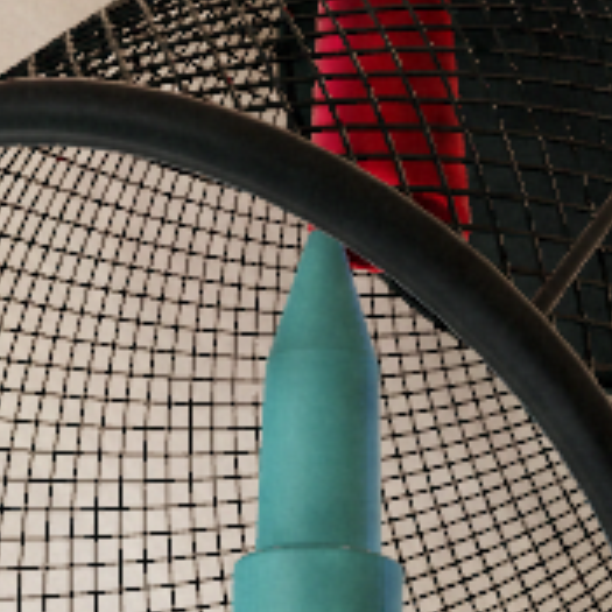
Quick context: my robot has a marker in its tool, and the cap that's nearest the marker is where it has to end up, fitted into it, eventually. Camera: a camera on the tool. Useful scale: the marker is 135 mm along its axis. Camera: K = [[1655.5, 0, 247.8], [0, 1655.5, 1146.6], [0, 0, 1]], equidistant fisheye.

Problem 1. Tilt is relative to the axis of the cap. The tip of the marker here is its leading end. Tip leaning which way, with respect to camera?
Toward the camera.
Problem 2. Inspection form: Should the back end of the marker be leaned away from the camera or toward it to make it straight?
The back end should be leaned 11° toward the camera.
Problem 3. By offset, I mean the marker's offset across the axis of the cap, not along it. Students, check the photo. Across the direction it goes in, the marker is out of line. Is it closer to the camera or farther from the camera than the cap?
Closer
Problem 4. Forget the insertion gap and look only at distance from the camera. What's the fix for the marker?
Move it away from the camera.
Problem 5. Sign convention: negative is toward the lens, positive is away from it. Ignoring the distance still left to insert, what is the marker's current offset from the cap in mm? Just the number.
-4.8
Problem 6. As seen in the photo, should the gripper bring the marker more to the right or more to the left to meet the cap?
It should bring it more to the right.
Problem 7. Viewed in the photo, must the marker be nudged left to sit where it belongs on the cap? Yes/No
No
